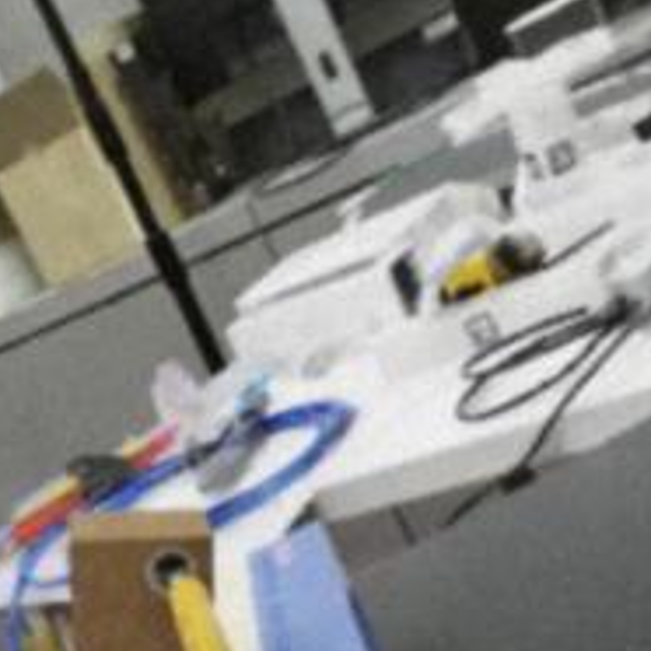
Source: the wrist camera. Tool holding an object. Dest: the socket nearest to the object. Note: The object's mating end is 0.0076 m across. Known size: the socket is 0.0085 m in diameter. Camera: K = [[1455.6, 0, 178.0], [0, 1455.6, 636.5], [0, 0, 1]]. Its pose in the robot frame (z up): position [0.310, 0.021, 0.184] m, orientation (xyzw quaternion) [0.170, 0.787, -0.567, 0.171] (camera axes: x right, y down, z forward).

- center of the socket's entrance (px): [171, 572]
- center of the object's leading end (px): [183, 581]
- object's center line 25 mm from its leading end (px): [193, 611]
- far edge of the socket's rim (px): [176, 590]
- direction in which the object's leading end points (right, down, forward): [-0.08, -0.27, 0.96]
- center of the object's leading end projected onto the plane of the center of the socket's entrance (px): [181, 577]
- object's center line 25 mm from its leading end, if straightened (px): [192, 614]
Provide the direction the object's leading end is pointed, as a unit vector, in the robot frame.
[0.02, -1.00, -0.02]
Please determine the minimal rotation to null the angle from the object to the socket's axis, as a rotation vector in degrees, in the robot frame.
[-1, 0, -1]
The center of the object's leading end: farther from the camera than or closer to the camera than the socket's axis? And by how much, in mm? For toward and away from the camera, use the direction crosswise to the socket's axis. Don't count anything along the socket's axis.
1.8 mm farther
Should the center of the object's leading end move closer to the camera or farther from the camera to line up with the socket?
closer
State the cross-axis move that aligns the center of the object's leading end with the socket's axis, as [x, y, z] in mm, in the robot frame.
[1.4, 0.0, 2.1]
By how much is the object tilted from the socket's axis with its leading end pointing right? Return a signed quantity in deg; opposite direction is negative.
-1
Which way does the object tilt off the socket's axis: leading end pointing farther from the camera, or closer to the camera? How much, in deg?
1° farther
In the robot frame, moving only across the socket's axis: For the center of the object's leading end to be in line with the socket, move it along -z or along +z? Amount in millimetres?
2.1 mm +z
